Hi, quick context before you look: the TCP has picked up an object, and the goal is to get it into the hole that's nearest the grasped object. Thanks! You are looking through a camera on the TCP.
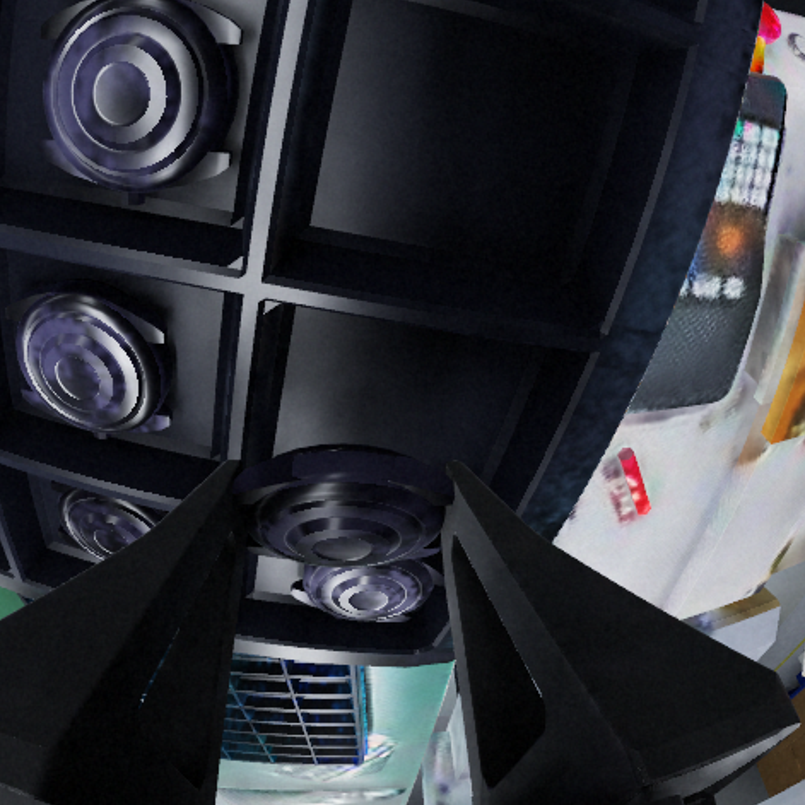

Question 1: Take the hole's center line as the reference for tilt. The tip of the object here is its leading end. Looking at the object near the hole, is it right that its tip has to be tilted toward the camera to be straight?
No
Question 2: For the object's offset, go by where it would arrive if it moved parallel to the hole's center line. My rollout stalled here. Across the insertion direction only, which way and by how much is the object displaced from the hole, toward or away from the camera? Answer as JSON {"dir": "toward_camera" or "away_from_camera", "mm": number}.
{"dir": "away_from_camera", "mm": 2.9}
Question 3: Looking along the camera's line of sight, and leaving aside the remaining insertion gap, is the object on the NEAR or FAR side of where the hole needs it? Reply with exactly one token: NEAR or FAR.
FAR
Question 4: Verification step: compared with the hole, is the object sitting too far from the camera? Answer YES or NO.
YES
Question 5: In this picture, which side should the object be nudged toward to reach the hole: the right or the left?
It should be nudged toward the right.
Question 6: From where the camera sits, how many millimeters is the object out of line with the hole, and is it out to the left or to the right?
13.1 mm, to the left
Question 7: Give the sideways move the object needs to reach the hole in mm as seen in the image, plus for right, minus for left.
+13.1 mm
